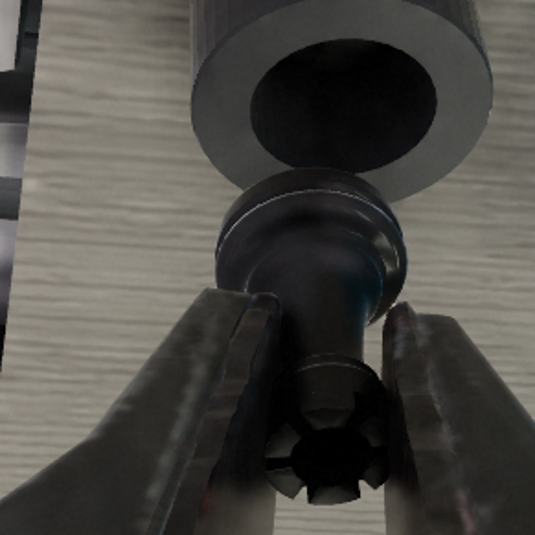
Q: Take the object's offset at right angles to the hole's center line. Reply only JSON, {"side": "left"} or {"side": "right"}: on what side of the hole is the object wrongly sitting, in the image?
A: {"side": "left"}
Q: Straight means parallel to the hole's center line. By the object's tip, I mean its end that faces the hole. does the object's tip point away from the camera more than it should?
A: yes
